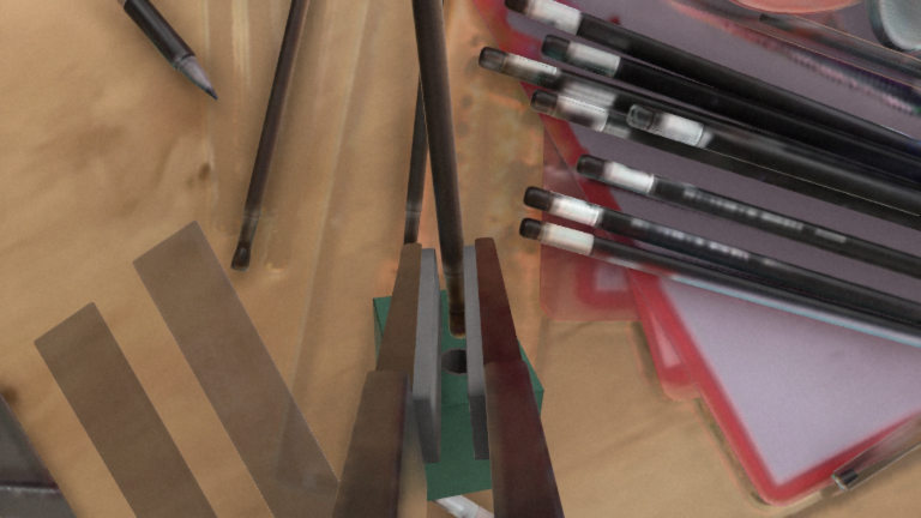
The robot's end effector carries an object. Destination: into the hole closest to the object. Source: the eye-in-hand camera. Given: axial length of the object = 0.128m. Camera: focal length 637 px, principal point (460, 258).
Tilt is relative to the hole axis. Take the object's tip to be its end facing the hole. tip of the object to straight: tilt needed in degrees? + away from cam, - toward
-2°

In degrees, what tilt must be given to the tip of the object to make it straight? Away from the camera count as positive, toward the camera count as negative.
-2°

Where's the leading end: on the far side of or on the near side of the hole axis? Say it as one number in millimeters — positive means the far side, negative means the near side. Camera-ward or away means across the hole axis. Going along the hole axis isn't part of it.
-1.5

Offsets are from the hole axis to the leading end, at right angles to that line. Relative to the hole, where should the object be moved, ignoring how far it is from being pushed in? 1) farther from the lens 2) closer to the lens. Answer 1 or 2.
1

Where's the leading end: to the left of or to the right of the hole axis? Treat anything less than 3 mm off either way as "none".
none

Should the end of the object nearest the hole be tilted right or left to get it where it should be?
left

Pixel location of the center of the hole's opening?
(459, 361)

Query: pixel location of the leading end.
(460, 331)

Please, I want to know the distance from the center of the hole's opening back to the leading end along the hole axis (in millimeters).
11.4

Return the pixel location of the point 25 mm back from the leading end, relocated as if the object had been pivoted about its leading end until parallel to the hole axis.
(464, 246)

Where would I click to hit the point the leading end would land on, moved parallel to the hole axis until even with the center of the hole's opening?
(459, 365)
